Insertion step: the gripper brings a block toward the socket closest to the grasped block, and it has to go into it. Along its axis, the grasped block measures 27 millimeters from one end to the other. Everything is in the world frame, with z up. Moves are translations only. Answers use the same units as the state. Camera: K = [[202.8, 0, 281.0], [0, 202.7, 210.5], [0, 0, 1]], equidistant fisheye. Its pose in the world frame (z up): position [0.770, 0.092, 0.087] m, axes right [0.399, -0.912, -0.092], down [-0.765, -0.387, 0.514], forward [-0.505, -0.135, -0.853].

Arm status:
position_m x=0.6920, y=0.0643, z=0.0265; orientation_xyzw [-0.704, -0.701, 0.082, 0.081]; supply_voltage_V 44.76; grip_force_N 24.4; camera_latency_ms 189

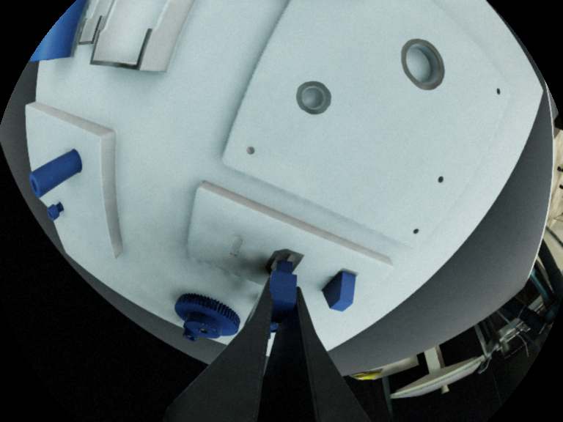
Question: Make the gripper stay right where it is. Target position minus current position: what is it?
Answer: x=0.0000, y=0.0000, z=0.0000
